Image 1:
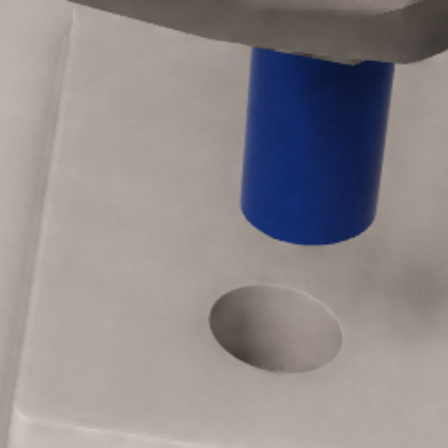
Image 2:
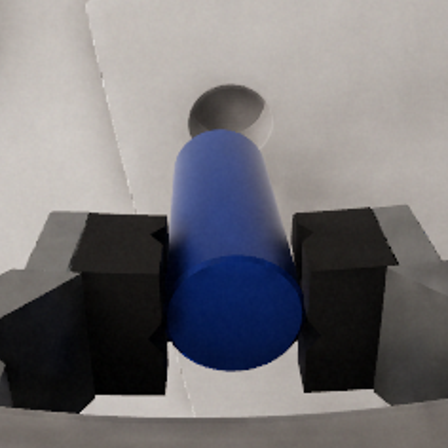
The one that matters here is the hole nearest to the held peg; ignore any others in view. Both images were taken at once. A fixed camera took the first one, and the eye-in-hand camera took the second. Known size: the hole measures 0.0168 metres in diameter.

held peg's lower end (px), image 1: (307, 207)
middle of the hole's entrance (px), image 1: (276, 326)
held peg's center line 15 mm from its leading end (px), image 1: (318, 99)
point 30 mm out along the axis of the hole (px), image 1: (324, 131)
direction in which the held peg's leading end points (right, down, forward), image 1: [0.00, 0.73, 0.68]
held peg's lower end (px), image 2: (219, 172)
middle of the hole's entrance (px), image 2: (230, 123)
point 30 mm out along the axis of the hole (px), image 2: (239, 194)
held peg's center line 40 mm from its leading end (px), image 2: (231, 281)
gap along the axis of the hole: 21 mm
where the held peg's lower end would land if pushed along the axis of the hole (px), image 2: (216, 125)
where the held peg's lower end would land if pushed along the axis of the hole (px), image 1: (274, 341)

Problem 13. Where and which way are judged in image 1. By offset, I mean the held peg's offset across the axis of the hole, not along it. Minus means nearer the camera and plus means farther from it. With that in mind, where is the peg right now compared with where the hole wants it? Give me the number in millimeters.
-3 mm

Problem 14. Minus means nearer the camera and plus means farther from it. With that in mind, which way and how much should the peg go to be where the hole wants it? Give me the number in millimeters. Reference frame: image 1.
+3 mm

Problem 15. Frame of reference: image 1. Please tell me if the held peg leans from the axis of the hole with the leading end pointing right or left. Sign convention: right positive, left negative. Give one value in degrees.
7

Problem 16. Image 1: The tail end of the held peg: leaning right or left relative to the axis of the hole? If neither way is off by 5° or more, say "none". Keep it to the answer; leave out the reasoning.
left
